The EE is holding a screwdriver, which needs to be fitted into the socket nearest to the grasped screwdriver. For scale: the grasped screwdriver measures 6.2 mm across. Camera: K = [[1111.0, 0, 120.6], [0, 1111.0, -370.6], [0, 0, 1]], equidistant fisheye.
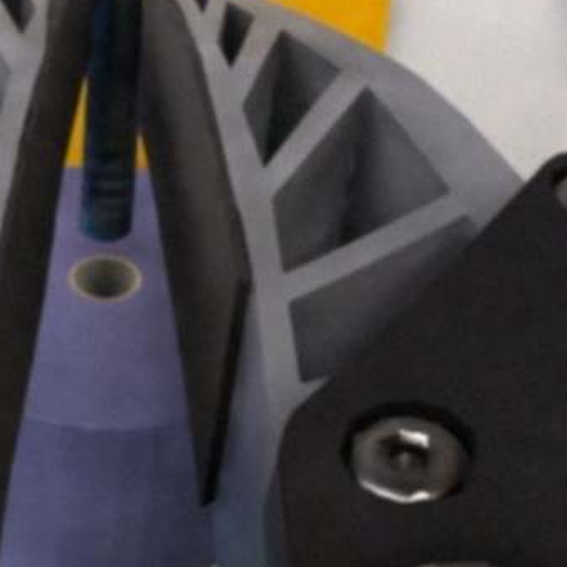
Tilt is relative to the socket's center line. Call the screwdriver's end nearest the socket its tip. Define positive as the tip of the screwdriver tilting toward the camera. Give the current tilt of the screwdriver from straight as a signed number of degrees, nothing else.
3
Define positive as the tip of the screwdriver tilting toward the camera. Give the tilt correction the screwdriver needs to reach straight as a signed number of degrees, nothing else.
-3
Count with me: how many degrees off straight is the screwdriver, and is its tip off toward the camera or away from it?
3 degrees, toward the camera.
